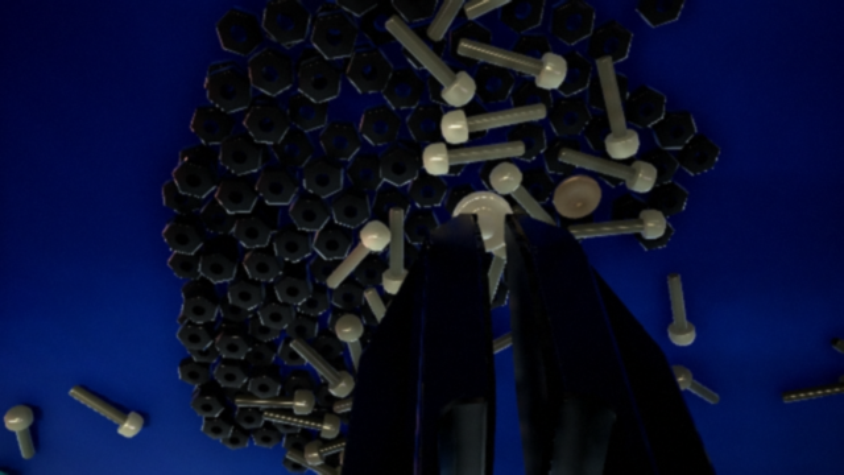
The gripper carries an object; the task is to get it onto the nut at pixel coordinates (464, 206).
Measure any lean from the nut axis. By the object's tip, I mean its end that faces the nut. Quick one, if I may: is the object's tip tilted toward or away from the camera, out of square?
Away
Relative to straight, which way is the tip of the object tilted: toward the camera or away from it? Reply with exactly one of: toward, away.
away
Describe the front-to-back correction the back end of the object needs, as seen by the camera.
Leaning away from the camera
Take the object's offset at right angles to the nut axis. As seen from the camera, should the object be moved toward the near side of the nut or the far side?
far
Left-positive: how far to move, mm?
2.9 mm
